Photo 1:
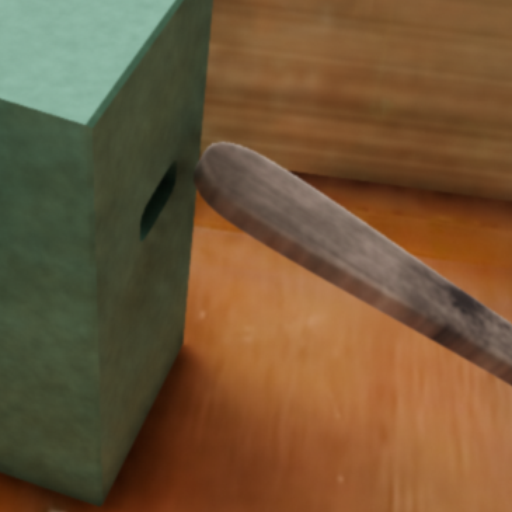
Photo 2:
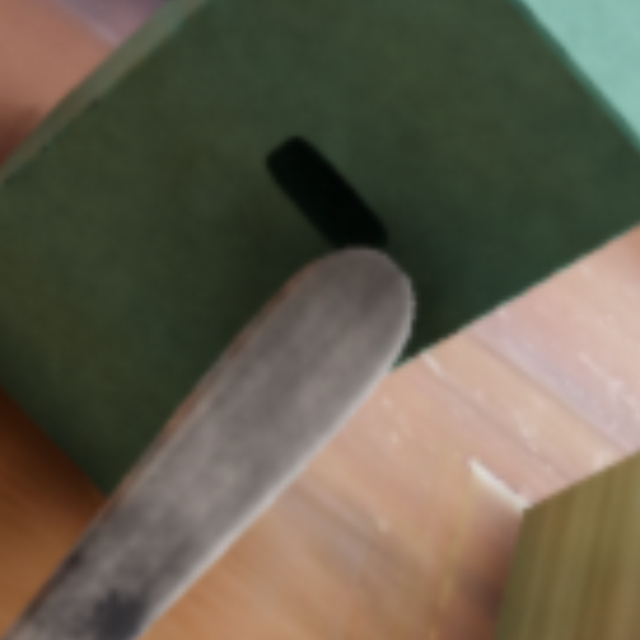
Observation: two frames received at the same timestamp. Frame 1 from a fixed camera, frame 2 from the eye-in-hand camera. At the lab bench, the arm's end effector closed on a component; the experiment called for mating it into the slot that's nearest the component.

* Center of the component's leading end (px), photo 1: (199,159)
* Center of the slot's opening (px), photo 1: (158,200)
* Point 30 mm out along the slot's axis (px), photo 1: (348,260)
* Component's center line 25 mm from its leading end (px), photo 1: (335,244)
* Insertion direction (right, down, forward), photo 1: [-0.94, -0.32, 0.09]
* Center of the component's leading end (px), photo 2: (387,269)
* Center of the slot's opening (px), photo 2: (326,200)
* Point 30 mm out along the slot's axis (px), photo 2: (201,368)
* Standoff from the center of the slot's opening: 3.2 mm
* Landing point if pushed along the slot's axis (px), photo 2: (399,252)
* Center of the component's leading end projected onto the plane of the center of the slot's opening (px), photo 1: (180,153)

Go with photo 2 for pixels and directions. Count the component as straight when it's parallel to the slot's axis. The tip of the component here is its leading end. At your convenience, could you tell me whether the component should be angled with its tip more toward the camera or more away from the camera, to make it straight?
Away

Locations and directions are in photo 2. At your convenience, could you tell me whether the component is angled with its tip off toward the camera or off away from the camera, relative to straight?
Toward

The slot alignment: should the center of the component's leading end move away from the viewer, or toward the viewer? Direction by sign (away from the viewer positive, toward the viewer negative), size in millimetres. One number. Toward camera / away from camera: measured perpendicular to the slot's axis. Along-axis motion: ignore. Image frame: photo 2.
-0.4

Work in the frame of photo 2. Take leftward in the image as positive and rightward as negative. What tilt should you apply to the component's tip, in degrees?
5°

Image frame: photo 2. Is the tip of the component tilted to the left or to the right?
The tip is tilted to the right.

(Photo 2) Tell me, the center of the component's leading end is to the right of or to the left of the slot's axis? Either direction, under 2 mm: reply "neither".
Right

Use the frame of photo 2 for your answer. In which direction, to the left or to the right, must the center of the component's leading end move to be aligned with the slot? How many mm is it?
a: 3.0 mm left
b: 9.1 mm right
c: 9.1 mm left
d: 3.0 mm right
c

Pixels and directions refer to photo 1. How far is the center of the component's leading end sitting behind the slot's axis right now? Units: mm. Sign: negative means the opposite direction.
5.2

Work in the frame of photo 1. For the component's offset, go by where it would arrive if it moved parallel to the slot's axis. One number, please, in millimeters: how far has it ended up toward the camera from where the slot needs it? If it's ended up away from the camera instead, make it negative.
-5.2 mm
